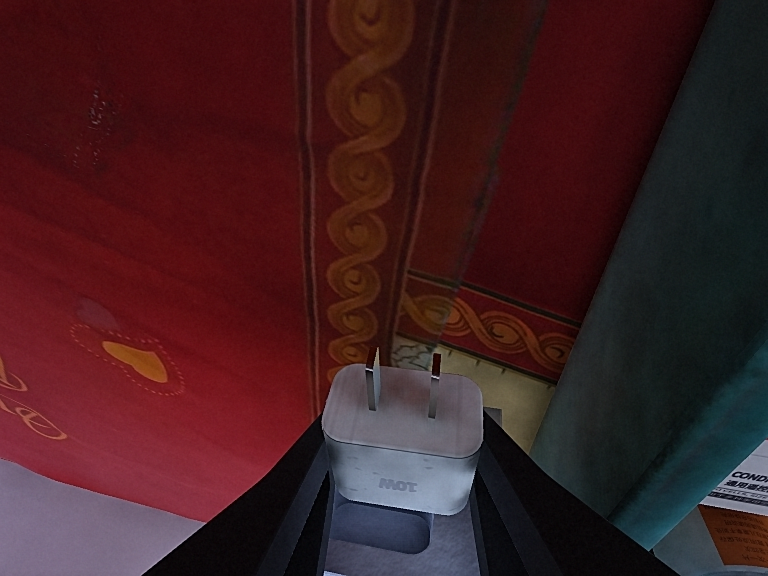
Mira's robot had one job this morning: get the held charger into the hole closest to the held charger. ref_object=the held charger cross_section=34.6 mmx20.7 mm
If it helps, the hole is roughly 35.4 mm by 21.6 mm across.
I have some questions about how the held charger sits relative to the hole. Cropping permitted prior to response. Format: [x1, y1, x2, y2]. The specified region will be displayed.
[260, 216, 620, 576]
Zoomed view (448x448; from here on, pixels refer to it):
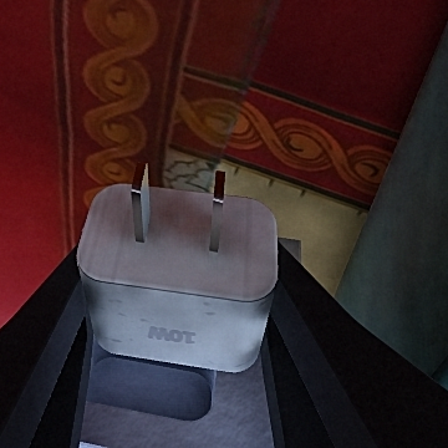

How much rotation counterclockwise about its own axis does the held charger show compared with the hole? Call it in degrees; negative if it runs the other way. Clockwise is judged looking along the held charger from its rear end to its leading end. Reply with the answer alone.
1

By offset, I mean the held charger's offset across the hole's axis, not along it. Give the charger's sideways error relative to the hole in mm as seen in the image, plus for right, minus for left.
+8.1 mm

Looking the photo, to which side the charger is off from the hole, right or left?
Right

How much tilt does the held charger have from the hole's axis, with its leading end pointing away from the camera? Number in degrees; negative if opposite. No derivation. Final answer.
1

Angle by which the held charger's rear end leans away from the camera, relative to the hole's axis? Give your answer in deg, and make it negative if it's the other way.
-1

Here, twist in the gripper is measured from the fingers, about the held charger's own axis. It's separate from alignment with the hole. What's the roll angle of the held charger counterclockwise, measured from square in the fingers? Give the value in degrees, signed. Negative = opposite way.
-8

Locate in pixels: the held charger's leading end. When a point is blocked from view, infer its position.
(177, 315)

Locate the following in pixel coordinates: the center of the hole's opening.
(143, 362)

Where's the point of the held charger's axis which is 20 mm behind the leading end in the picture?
(178, 266)

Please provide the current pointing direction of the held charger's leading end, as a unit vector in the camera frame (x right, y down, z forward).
[0.03, 0.75, 0.66]

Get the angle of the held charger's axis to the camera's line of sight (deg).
25

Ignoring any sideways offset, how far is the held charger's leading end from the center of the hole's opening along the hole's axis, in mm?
23.4 mm

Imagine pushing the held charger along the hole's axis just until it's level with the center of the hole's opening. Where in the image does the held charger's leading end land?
(176, 361)

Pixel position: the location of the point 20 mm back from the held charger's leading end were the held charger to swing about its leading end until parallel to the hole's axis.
(179, 263)
